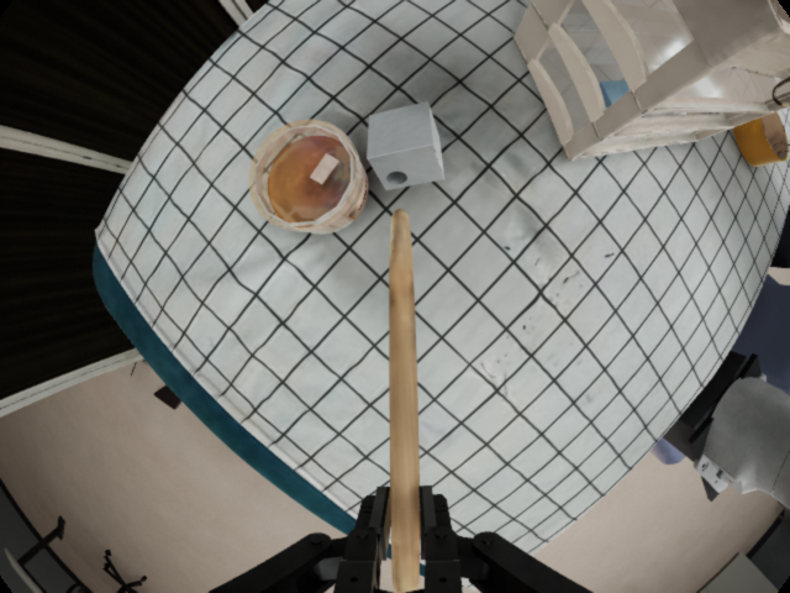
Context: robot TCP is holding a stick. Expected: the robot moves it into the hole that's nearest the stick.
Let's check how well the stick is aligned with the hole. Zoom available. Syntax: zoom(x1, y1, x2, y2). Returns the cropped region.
zoom(310, 170, 470, 330)
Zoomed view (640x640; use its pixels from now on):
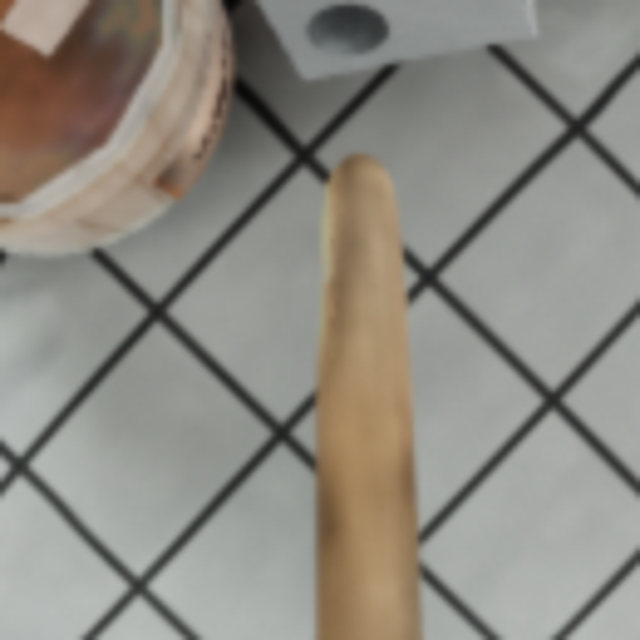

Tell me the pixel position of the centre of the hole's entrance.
[347, 30]

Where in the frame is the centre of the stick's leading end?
[359, 164]

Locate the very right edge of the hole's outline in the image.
[389, 29]

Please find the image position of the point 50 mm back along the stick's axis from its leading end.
[365, 442]

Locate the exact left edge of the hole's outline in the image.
[306, 31]

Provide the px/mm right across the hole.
5.6

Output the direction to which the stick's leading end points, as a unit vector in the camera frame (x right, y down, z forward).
[-0.01, -0.94, 0.35]

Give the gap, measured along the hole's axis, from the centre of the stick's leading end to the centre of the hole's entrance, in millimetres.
29.3 mm

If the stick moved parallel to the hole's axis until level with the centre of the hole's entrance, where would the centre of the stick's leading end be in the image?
[356, 27]

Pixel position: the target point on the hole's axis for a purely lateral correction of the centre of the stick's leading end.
[350, 167]

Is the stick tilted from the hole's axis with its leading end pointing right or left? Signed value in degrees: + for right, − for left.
0

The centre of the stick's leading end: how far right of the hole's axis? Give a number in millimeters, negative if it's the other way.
1.5

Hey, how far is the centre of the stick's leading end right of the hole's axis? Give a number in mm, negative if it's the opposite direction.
1.5

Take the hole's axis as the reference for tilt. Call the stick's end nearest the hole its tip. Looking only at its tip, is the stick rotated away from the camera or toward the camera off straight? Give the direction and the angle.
Away from the camera, 2°

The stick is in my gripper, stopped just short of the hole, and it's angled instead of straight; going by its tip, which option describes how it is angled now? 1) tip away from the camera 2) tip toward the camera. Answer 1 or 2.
1

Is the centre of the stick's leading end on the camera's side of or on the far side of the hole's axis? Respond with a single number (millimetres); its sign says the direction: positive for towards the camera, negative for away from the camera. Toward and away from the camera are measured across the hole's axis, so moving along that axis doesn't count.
0.8
